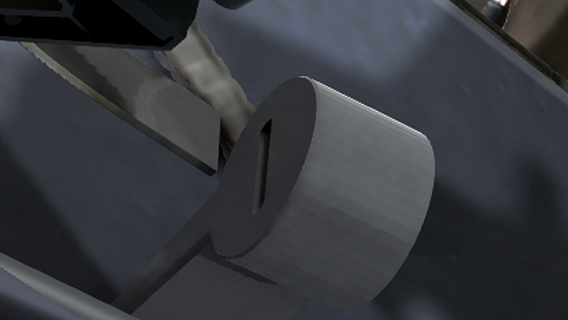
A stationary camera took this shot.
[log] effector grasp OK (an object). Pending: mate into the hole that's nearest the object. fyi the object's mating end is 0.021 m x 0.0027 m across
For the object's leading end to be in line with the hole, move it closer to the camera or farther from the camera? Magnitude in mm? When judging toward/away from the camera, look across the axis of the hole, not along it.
4.9 mm closer

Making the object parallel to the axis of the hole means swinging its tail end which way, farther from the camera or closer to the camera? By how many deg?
1° farther

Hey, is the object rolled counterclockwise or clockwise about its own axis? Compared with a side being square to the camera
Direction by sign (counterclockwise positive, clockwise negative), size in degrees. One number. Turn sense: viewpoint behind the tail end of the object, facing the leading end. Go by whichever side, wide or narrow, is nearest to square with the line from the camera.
-31

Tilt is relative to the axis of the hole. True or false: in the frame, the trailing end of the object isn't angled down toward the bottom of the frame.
True

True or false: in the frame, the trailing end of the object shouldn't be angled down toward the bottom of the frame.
False

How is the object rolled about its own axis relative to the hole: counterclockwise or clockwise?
counterclockwise

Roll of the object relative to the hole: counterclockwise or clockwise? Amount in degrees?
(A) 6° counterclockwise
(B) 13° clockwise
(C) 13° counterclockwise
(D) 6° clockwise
C
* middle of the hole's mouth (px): [262, 165]
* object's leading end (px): [218, 145]
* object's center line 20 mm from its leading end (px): [132, 96]
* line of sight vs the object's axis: 69°
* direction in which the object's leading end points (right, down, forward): [0.80, 0.47, 0.38]
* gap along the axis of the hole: 8.1 mm
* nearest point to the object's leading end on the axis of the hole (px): [226, 148]
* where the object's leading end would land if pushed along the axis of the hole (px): [253, 162]
